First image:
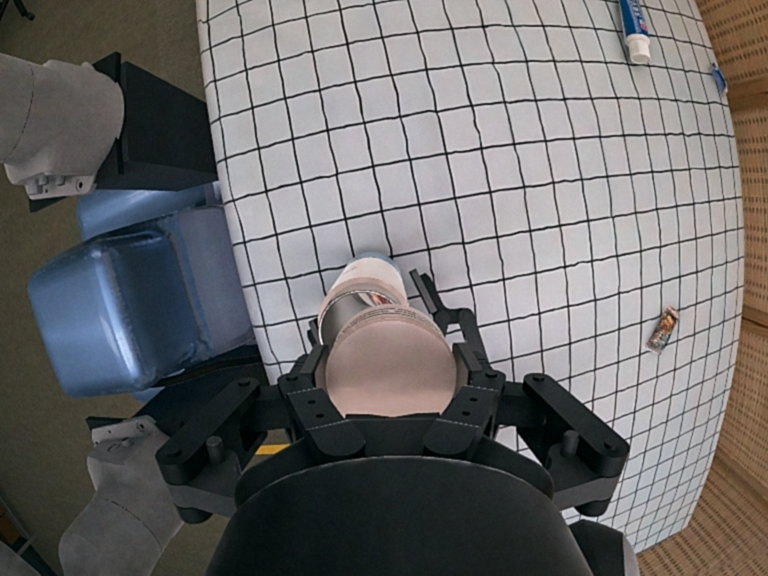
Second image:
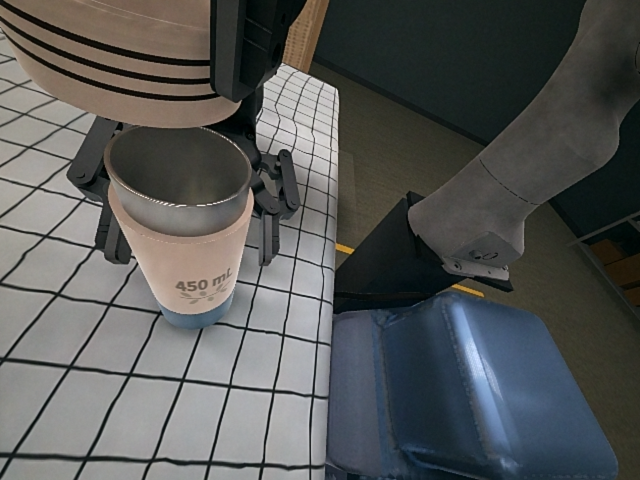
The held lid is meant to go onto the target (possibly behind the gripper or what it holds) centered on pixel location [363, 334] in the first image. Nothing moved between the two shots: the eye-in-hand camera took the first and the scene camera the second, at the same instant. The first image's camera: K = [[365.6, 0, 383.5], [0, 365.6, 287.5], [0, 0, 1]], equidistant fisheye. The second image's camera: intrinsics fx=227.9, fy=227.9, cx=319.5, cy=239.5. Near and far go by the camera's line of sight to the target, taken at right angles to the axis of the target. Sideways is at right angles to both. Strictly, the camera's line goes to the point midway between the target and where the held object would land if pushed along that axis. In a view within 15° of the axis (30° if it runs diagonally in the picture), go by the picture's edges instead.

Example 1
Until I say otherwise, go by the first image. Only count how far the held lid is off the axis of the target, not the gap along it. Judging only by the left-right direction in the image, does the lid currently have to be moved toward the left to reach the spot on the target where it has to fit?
Yes

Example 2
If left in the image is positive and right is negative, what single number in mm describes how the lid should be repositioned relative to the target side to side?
+16.4 mm

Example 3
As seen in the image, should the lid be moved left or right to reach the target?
Left

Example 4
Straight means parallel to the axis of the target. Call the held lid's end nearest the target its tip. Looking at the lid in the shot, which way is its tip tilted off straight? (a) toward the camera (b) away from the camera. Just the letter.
b

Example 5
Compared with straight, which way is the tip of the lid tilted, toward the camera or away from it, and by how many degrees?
Away from the camera, 3°

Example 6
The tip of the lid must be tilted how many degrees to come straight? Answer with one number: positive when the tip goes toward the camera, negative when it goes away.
+3°

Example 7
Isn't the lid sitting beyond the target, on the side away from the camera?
Yes

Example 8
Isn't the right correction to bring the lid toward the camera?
Yes

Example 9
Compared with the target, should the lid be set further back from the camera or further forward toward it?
Further forward
